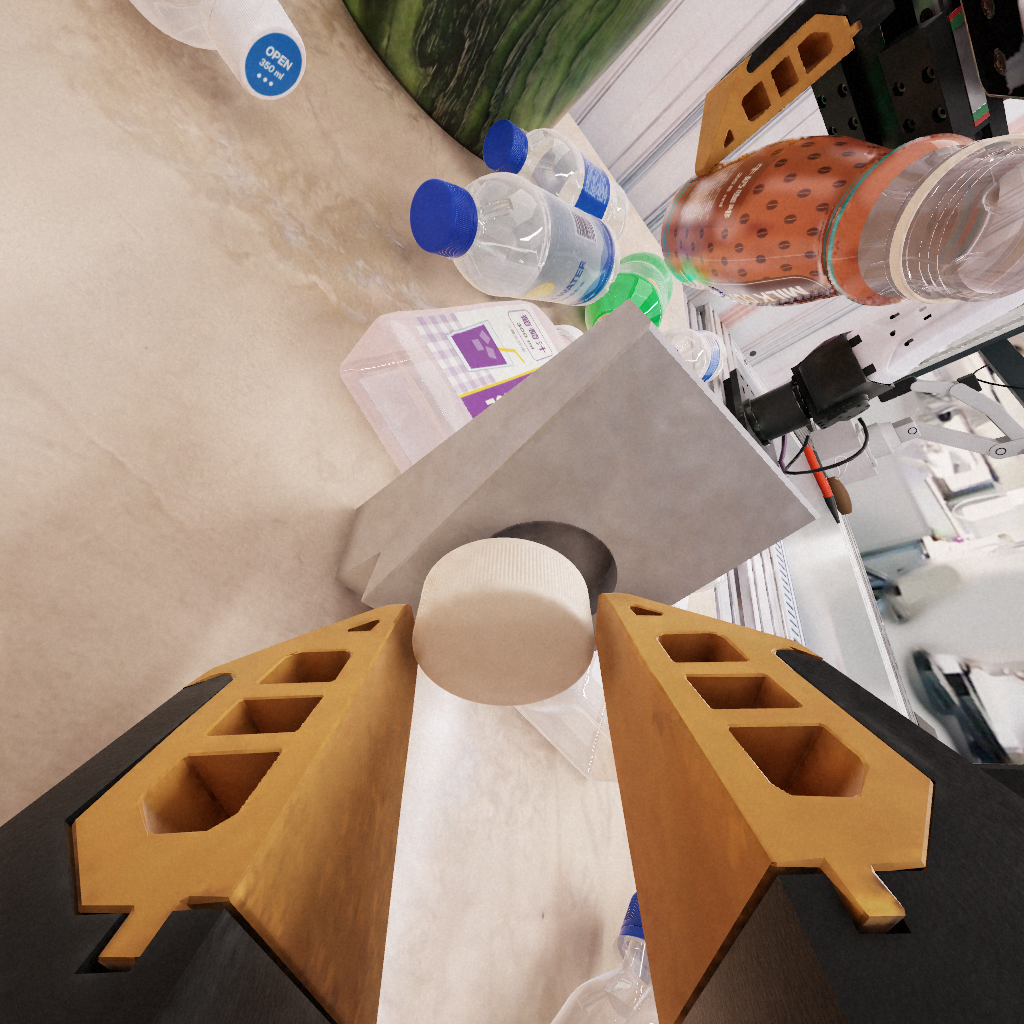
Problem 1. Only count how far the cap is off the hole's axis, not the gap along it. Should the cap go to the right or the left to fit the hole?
It should go to the right.

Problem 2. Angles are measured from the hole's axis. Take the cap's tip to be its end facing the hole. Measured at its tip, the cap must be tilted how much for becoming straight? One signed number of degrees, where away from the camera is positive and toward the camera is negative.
-2°

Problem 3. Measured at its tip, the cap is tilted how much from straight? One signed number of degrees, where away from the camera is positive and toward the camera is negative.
+2°

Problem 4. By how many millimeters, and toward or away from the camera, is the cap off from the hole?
5 mm toward the camera.
